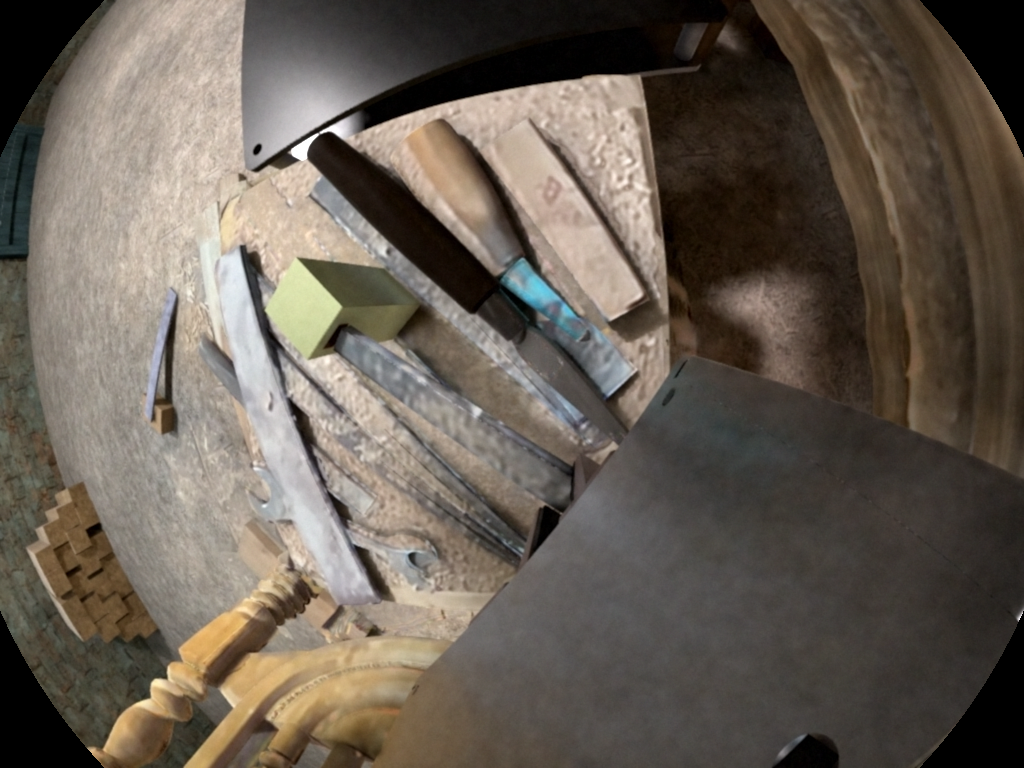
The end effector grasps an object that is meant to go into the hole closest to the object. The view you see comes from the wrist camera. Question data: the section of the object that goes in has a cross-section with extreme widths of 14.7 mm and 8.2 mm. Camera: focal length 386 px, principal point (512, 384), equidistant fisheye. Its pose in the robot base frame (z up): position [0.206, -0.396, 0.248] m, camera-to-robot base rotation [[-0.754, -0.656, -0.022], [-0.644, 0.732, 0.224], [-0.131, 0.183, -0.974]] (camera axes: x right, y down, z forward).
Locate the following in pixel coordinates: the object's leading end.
(340, 336)
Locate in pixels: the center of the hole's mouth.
(335, 336)
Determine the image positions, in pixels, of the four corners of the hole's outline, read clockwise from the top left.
(338, 324), (349, 323), (333, 346), (322, 349)
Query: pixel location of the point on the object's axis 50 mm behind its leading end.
(420, 392)
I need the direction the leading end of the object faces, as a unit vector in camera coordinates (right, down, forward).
[-0.84, -0.54, 0.05]
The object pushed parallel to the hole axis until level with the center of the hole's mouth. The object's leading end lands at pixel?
(337, 333)
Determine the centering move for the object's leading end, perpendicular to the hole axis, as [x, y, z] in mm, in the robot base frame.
[0.1, 1.6, 0.2]
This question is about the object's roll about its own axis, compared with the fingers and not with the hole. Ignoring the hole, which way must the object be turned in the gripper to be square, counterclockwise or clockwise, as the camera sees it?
It must be turned clockwise in the gripper.
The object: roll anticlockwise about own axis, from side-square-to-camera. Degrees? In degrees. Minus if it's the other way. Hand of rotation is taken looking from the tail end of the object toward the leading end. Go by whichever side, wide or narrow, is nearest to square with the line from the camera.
35
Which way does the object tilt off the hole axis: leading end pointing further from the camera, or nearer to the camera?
further
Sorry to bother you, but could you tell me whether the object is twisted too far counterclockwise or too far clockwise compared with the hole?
Counterclockwise
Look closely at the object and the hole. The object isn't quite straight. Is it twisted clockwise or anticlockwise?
anticlockwise
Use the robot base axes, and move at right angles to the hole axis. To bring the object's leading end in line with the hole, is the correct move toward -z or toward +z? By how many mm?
0 mm
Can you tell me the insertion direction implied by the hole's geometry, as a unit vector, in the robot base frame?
[1.00, -0.05, 0.00]
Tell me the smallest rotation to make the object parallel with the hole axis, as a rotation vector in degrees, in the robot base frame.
[0, -2, -12]
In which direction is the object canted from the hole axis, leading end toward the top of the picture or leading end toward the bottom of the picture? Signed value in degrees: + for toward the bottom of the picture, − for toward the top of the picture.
10
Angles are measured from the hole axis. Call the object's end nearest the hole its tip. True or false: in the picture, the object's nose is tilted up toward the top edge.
False
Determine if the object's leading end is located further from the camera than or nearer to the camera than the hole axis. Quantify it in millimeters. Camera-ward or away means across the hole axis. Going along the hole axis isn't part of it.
nearer, 1 mm
